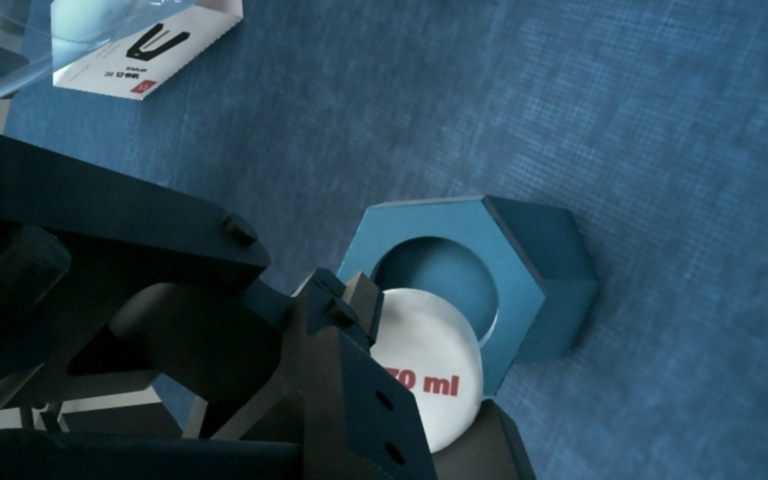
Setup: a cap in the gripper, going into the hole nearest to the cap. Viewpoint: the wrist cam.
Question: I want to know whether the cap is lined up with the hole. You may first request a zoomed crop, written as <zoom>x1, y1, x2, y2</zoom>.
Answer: <zoom>310, 180, 610, 480</zoom>
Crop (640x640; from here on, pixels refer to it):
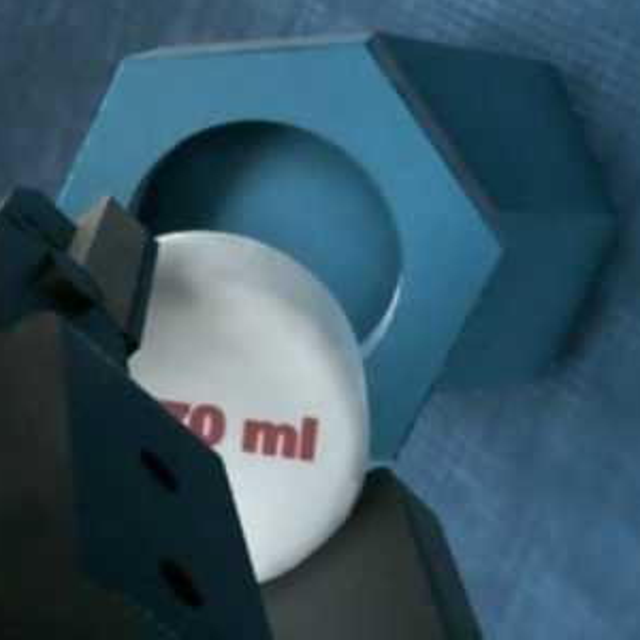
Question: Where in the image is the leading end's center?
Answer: [210, 373]
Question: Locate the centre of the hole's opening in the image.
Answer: [258, 260]
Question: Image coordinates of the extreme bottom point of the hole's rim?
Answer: [257, 399]
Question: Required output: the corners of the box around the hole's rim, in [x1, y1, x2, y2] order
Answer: [120, 120, 400, 398]
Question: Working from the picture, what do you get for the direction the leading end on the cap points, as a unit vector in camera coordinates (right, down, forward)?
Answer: [0.09, -0.23, 0.97]
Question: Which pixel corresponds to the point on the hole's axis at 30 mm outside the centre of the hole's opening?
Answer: [225, 317]
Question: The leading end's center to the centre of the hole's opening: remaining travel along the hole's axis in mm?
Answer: Hard to tell when looking along the axis: roughly 23 to 42 mm. A look from the side would settle it.
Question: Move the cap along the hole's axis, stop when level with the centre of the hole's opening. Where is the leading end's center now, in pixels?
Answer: [241, 316]
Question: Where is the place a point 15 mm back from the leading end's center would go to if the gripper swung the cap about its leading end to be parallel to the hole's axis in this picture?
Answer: [187, 416]
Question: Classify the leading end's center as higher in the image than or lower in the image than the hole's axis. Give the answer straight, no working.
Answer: Lower
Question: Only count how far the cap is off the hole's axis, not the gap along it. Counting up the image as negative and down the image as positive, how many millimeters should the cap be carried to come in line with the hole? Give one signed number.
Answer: -7.1 mm
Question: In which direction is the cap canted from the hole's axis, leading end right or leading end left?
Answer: Left
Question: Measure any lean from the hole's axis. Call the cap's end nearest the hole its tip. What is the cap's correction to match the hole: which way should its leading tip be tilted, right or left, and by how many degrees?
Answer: Right, 5 degrees
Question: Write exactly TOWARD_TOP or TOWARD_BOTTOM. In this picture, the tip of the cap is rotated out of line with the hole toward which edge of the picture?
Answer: TOWARD_TOP
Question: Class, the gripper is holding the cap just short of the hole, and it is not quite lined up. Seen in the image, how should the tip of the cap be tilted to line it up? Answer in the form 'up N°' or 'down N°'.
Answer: down 7°
